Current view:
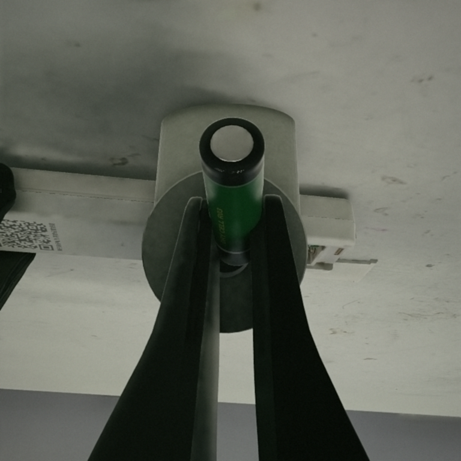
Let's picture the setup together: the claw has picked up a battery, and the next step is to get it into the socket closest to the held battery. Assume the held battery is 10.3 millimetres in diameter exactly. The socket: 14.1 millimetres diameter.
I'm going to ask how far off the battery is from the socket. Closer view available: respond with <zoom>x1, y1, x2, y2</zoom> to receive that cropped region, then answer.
<zoom>160, 160, 360, 360</zoom>
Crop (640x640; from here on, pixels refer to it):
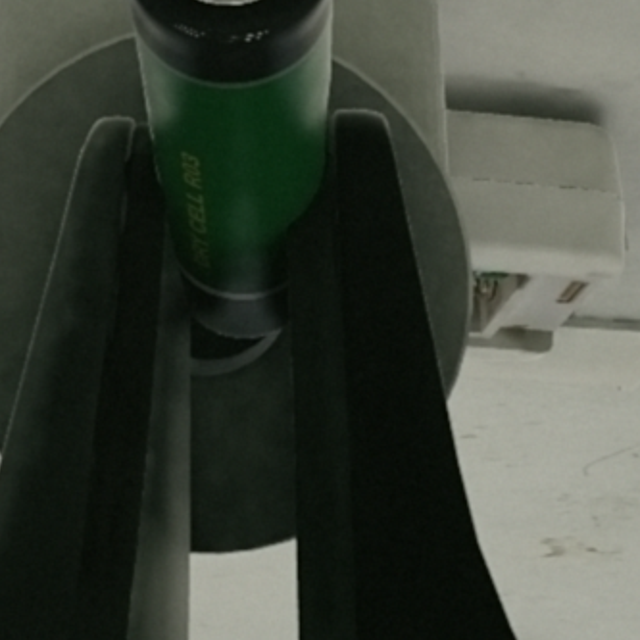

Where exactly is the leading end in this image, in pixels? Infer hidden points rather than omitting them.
(246, 280)

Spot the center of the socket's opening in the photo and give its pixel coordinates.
(205, 289)

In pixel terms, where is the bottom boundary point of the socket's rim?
(205, 375)

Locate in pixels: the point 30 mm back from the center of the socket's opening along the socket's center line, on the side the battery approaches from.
(188, 322)

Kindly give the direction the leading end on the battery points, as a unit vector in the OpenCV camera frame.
[0.03, 0.40, 0.92]

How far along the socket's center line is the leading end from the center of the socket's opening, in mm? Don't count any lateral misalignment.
Unclear from nearly end-on: roughly 11 to 26 mm. A look from the side would settle it.

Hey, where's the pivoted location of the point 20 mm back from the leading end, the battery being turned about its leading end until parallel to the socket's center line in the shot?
(242, 301)

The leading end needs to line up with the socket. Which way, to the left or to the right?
Left

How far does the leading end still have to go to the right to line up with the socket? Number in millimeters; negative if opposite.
-3.6

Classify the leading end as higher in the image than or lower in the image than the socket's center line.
Higher

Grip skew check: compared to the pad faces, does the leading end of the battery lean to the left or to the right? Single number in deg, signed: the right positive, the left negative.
-1

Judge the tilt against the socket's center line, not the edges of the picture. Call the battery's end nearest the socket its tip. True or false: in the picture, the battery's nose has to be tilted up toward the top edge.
True

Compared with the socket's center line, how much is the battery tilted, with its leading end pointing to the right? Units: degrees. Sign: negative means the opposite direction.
1
